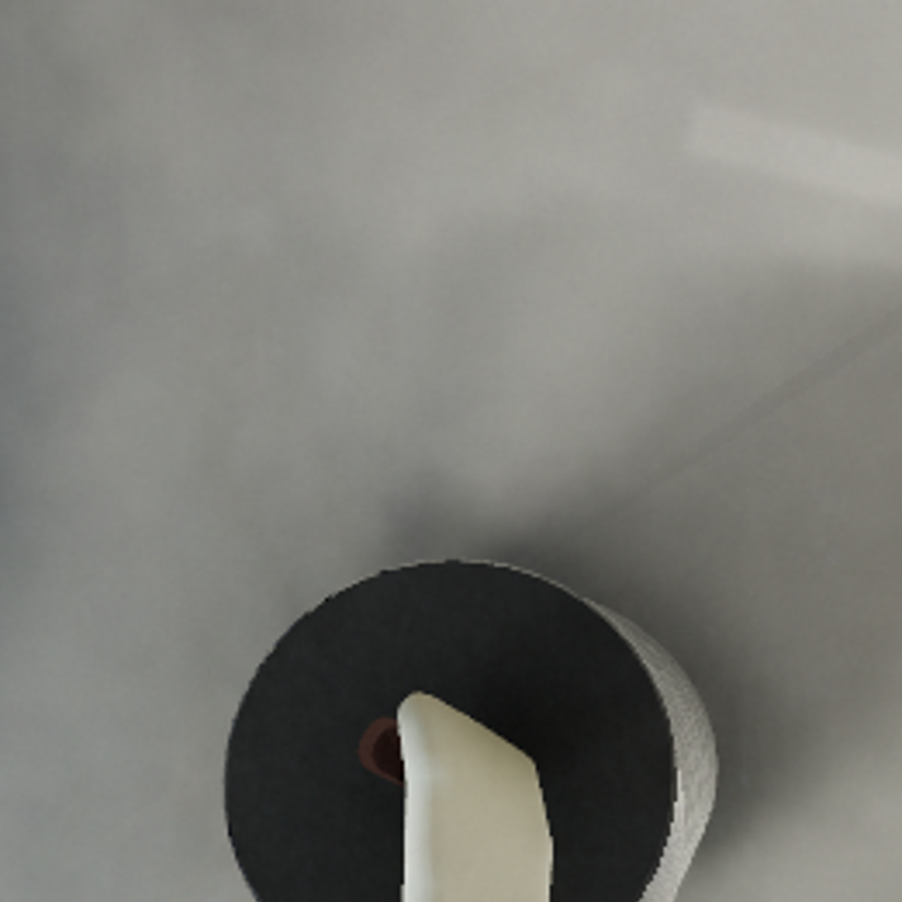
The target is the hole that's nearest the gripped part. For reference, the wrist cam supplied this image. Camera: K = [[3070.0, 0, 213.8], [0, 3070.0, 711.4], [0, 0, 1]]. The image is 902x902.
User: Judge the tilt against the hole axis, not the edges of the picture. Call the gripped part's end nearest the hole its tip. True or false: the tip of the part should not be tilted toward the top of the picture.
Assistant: True
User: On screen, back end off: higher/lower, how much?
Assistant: Lower, 24°
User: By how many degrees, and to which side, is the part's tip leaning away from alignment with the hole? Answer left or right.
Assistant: 8 degrees, left
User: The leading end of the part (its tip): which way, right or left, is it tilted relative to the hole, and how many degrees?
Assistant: Left, 8°
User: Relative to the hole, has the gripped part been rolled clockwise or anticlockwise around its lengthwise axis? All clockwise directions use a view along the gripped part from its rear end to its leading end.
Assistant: Clockwise
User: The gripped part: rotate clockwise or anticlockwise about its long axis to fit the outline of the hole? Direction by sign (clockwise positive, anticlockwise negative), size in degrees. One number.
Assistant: -6
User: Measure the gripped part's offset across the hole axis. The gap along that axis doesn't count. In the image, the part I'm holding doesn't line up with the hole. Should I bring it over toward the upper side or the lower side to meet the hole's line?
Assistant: lower
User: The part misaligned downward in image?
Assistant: No
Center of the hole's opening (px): (446, 775)
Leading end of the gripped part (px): (465, 735)
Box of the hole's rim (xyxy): [372, 726, 521, 826]
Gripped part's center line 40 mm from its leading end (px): (497, 852)
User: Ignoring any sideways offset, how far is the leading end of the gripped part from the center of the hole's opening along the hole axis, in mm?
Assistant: Hard to tell when looking along the axis: probably 0 to 7 mm. A look from the side would settle it.
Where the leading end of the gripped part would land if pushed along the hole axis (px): (467, 740)
